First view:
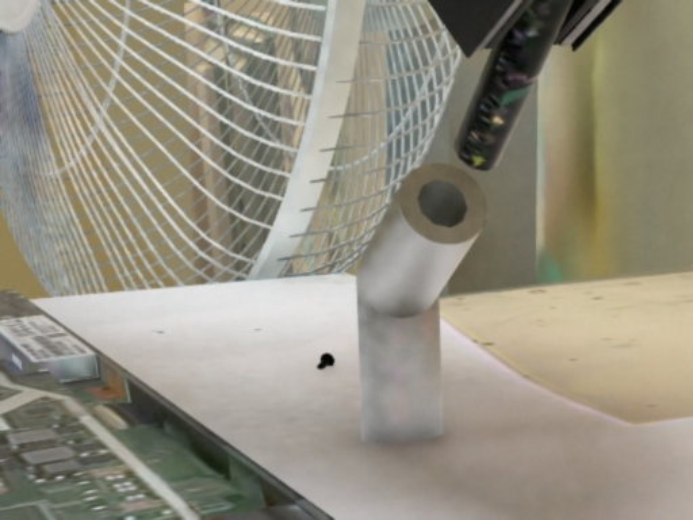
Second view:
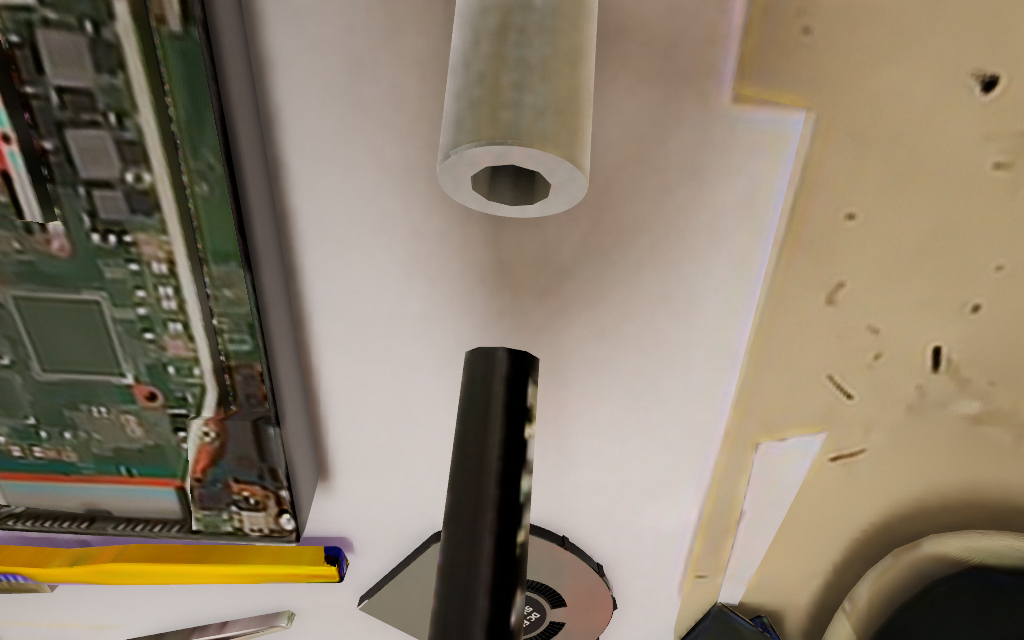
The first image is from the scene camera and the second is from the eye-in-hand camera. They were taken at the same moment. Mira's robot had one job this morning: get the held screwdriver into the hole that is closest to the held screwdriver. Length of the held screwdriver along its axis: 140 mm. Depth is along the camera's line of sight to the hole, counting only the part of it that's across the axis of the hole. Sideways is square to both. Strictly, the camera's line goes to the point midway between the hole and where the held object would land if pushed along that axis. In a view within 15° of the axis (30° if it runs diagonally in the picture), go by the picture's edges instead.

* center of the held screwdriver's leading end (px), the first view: (476, 151)
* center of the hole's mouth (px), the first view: (443, 203)
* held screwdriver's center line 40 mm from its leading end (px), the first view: (530, 28)
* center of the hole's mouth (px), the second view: (512, 187)
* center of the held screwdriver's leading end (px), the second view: (503, 356)
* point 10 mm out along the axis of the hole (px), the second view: (506, 258)
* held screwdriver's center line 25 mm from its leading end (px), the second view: (482, 578)
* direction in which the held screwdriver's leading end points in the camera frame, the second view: [0.09, -0.96, 0.28]
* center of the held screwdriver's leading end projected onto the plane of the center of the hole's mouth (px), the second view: (517, 187)
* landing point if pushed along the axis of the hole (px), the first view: (445, 202)
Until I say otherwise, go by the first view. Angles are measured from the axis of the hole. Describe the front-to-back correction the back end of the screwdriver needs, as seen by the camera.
Leaning toward the camera
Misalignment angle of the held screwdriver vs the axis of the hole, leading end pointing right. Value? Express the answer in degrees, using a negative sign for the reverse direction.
5
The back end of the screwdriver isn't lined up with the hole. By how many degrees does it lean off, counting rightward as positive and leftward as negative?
-5°
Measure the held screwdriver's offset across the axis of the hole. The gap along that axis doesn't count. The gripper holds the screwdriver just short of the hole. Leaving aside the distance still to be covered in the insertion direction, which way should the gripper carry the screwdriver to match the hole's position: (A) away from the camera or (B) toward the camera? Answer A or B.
B
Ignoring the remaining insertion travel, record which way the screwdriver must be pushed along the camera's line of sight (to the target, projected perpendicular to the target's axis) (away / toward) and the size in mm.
Toward, 0.6 mm
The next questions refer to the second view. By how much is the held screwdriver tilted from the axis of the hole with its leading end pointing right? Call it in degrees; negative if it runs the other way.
1
